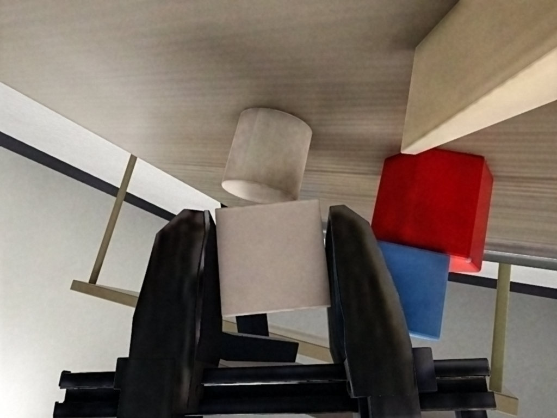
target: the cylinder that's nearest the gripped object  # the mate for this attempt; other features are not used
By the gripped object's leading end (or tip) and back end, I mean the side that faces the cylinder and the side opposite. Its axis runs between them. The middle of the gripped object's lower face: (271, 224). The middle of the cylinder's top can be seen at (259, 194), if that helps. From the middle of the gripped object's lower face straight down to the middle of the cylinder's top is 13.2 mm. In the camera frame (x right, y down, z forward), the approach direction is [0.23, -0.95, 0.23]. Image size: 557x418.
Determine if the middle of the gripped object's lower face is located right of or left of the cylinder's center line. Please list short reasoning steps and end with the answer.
Leading end at (271, 224), cylinder at (259, 194)
Gap along the axis ≈ 13.2 mm
Pushed straight on, it lands at (280, 188)
Its miss has a component of 19.1 px right
Scale that way ≈ 2.71 px/mm
Offset = 19.1 / 2.71 = 7.0 mm
Answer: Right

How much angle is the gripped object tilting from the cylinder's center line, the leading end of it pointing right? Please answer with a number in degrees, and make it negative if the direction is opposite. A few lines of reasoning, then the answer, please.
Leading end at (271, 224)
20 mm back along its center line: (277, 283)
If it were straight, that would be at (258, 281)
The difference has a component of 19.0 px right
At about 3.0 px/mm, that's 19.0 / 3.0 = 6.3 mm
Its back end leans asin(6.3 / 20) = 18° that way, so its leading end points left
Answer: -18

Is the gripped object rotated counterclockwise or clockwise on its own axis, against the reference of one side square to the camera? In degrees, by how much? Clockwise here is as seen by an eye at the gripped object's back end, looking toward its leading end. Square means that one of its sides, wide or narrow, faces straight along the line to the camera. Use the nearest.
Counterclockwise, 1 degree

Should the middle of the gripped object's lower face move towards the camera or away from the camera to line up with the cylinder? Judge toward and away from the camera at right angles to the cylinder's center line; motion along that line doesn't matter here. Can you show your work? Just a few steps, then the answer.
Leading end at (271, 224), cylinder at (259, 194)
Gap along the axis ≈ 13.2 mm
Pushed straight on, it lands at (280, 188)
Its miss has a component of 11.5 px towards the camera
Scale that way ≈ 0.71 px/mm
Offset = 11.5 / 0.71 = 16.2 mm
Answer: Away

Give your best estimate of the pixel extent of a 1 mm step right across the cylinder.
2.6

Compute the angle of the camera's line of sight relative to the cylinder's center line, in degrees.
76 degrees

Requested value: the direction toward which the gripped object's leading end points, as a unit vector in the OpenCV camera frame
[-0.09, -0.97, 0.22]

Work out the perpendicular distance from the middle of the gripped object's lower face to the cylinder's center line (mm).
17.8 mm
